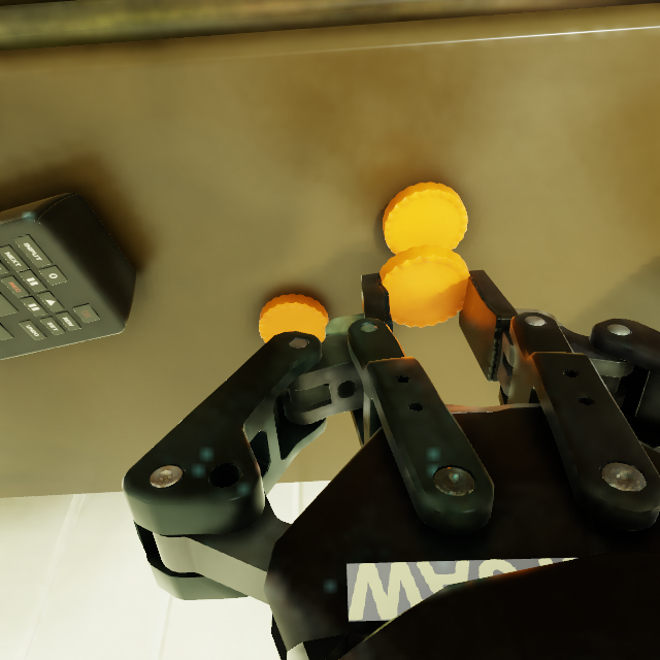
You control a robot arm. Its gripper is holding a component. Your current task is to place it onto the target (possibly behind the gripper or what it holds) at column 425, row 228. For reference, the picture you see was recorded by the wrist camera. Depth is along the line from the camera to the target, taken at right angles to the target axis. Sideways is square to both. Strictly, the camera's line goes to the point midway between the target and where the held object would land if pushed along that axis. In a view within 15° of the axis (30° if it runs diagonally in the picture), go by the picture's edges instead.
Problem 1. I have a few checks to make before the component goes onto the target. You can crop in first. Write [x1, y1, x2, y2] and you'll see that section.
[290, 160, 500, 370]
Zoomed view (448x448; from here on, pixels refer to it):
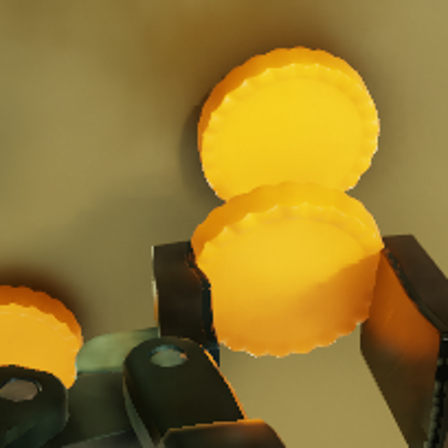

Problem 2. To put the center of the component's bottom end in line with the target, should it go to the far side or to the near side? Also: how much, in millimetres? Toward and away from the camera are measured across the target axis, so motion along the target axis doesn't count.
2.2 mm to the near side

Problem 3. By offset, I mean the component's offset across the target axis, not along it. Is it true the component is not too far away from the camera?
No

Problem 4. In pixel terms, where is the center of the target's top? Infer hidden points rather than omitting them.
[289, 146]

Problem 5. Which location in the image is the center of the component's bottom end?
[280, 260]

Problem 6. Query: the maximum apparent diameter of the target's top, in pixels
183

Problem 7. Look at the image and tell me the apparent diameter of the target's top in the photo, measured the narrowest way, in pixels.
148

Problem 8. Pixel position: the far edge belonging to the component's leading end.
[301, 326]

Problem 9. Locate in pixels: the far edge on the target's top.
[308, 215]

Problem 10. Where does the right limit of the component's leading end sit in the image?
[378, 232]

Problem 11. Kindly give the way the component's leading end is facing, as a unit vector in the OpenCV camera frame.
[0.00, -0.71, 0.70]

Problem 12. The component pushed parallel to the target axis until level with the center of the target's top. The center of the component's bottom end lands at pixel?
[256, 168]

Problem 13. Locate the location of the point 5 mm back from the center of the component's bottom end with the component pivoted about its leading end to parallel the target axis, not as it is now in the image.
[285, 279]
